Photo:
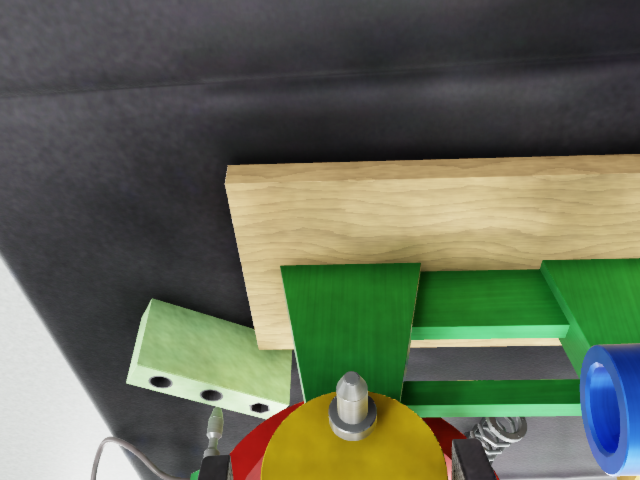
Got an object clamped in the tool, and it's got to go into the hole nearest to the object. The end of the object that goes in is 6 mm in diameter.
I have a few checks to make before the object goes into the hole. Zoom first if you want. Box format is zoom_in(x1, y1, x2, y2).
zoom_in(170, 370, 270, 470)
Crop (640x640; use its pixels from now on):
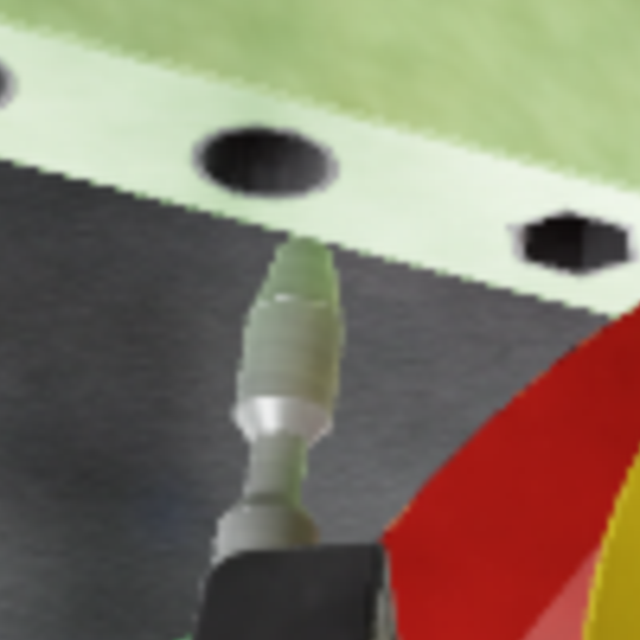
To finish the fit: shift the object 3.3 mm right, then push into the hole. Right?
No. That move goes the wrong way. Shift the object 3.3 mm left. Then push it straight in.
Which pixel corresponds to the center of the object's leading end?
(305,247)
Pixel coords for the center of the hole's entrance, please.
(264,163)
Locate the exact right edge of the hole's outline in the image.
(329,169)
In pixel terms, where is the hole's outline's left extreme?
(199,156)
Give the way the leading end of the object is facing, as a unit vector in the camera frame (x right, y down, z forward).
[0.02, -0.74, 0.67]
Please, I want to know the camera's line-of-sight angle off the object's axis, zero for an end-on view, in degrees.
62
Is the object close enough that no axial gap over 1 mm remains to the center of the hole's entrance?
No
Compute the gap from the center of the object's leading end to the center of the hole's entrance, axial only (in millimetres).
6.0
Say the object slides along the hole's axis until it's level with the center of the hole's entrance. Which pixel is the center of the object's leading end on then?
(316,162)
